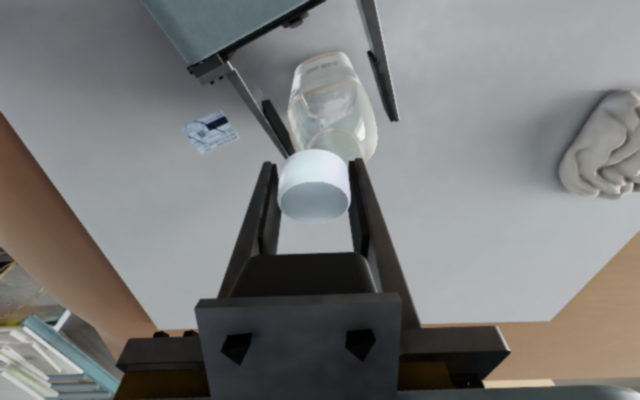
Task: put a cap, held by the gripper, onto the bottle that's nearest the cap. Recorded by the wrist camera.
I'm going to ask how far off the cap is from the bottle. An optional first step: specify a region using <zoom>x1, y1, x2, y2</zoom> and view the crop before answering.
<zoom>240, 80, 430, 270</zoom>
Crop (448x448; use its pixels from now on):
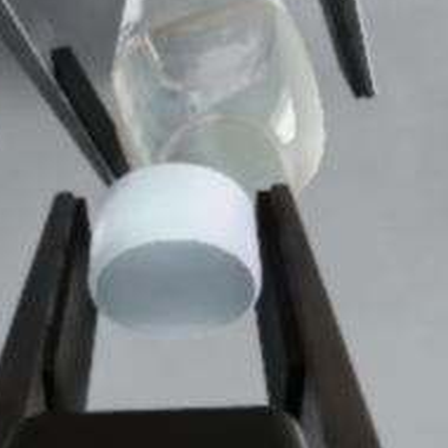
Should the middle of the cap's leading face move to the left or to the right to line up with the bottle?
Right
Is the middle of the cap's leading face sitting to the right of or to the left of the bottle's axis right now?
Left
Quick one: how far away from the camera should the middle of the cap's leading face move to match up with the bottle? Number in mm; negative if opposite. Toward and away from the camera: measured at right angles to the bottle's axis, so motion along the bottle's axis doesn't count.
6.1
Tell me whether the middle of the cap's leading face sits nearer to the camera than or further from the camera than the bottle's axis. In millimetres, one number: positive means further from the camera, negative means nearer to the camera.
-6.1
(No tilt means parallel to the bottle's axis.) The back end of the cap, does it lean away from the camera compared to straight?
Yes
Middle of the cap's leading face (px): (174, 224)
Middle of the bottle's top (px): (229, 220)
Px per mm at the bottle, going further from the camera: 3.4
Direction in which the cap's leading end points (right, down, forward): [-0.02, -0.78, 0.63]
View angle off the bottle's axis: 33°
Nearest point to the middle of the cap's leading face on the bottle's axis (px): (231, 241)
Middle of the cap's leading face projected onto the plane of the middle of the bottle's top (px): (174, 203)
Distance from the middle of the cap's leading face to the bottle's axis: 14.5 mm
